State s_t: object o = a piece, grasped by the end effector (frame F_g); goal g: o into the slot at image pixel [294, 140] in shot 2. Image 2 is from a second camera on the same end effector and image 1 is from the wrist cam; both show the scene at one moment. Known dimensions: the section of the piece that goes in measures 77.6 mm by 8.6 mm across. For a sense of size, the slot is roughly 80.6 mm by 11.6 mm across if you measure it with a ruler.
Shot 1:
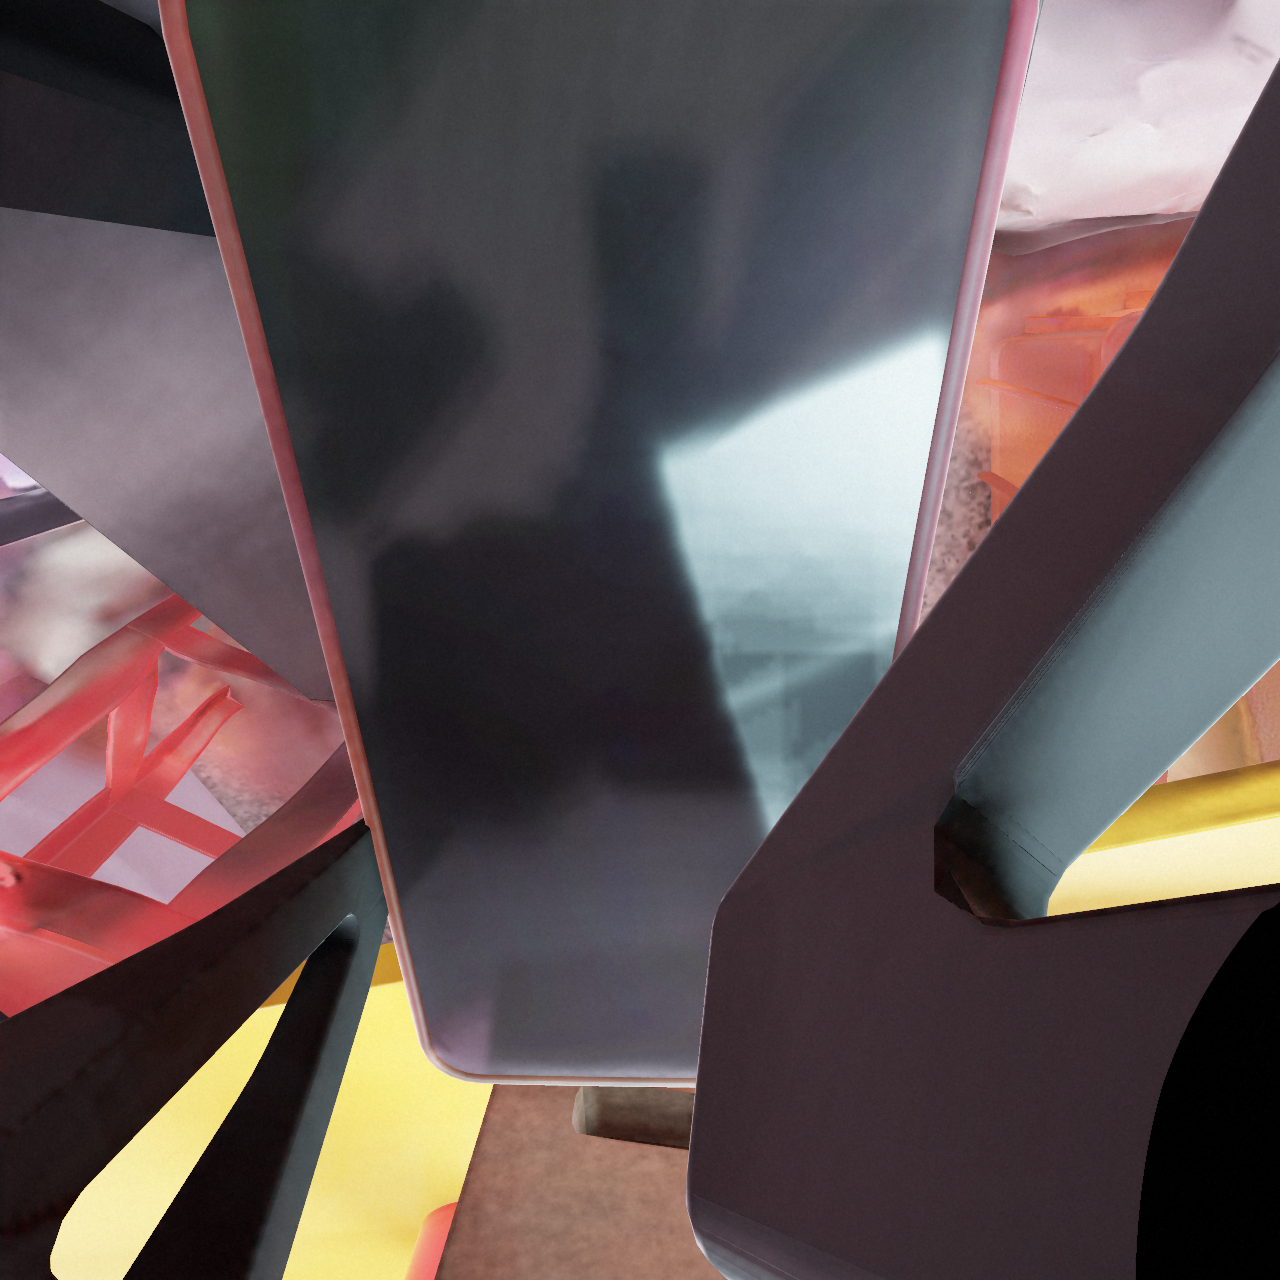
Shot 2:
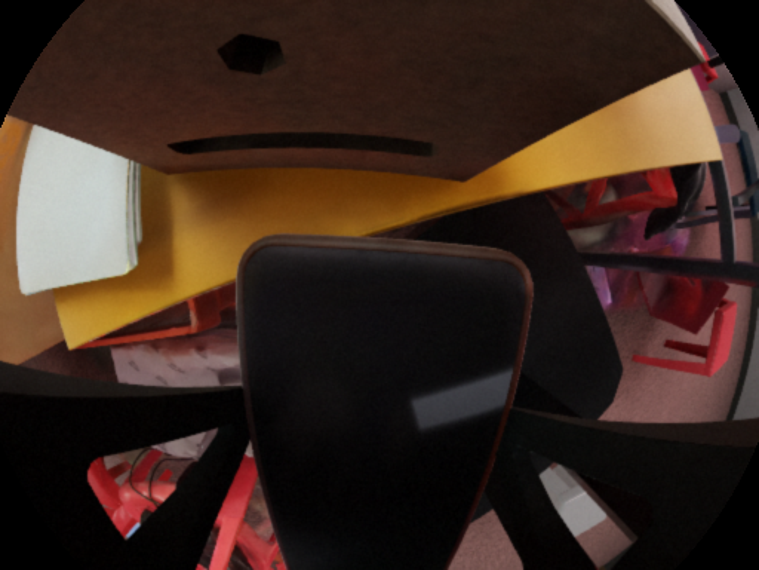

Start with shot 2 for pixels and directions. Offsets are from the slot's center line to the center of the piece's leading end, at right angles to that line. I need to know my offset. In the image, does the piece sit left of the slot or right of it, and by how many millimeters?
Right of it, 26.6 mm
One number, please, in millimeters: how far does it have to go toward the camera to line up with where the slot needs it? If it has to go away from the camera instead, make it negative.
-7.8 mm
